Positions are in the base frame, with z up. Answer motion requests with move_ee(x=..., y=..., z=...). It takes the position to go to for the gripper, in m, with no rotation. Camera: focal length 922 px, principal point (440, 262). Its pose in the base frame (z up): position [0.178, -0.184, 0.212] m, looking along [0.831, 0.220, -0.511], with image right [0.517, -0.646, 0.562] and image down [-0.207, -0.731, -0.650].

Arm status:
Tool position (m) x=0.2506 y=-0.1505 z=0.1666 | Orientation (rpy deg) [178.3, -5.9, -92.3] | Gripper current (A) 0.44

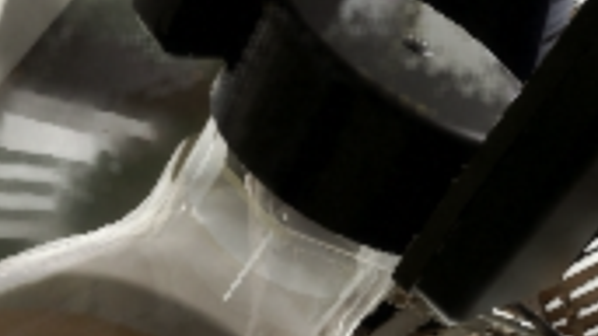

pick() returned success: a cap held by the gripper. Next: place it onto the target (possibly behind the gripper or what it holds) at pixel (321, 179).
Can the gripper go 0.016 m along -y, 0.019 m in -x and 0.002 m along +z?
move_ee(x=0.2316, y=-0.1665, z=0.1686)
